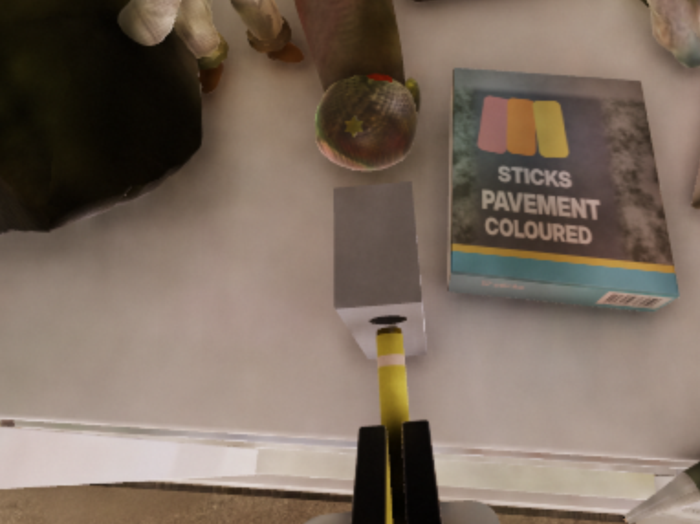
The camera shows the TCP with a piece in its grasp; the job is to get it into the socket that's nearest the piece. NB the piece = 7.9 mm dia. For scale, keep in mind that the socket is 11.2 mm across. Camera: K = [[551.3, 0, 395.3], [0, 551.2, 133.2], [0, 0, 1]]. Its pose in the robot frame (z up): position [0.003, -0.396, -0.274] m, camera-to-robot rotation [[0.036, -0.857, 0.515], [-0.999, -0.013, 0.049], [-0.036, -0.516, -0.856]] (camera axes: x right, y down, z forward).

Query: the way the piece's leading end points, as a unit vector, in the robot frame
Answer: [0.99, 0.11, 0.00]

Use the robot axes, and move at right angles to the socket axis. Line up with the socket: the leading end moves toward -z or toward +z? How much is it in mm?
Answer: Can't tell exactly from this view: somewhere between 6.0 mm -z and 5.0 mm +z. A closer look or another angle would help.

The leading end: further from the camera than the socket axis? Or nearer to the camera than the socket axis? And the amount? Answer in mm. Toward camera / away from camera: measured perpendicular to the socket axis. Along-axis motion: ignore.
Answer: Can't tell exactly from this view: probably between 5.0 mm nearer and 6.0 mm further. A closer look or another angle would help.

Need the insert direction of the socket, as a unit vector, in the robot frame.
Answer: [1.00, 0.10, 0.00]
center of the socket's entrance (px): (388, 320)
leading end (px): (388, 329)
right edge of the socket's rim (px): (407, 319)
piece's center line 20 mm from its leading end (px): (394, 404)
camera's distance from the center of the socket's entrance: 17.1 cm
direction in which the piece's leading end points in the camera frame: [-0.08, -0.85, 0.52]
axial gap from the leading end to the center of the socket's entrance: 2.1 mm
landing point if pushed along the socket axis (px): (388, 321)
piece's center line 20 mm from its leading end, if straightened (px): (393, 404)
